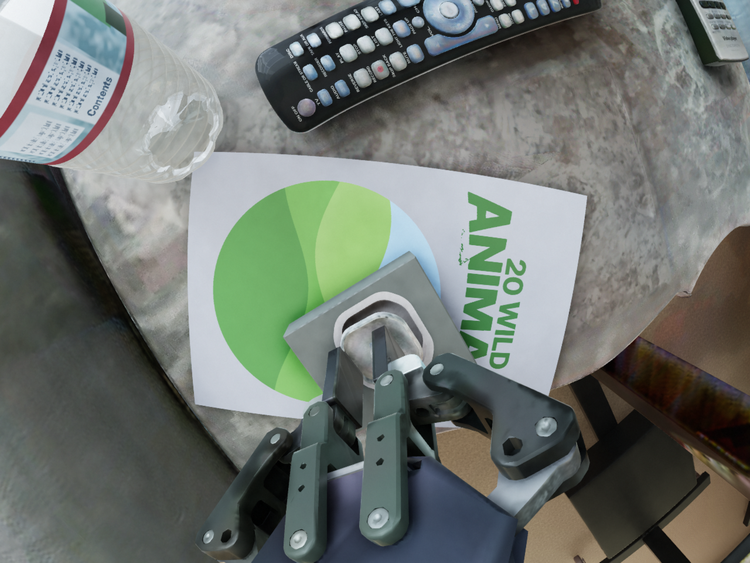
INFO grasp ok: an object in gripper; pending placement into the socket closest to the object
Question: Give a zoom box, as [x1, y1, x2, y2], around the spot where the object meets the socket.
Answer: [290, 260, 460, 430]
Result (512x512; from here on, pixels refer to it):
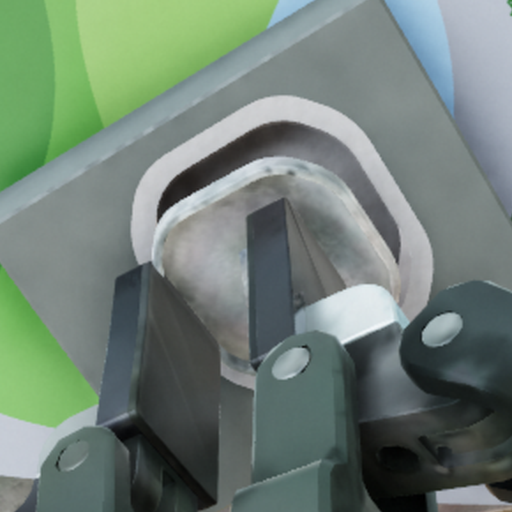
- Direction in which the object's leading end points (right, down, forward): [-0.08, -0.44, 0.89]
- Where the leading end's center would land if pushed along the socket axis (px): [273, 251]
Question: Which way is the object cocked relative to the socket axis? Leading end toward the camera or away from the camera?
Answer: Toward
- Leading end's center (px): [277, 267]
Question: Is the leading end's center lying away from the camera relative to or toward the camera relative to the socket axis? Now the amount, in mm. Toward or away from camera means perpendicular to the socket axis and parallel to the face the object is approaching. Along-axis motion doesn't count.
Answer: Toward, 1 mm
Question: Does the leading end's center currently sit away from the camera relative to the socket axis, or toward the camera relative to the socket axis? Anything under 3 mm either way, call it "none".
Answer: none
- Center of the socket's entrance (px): [284, 252]
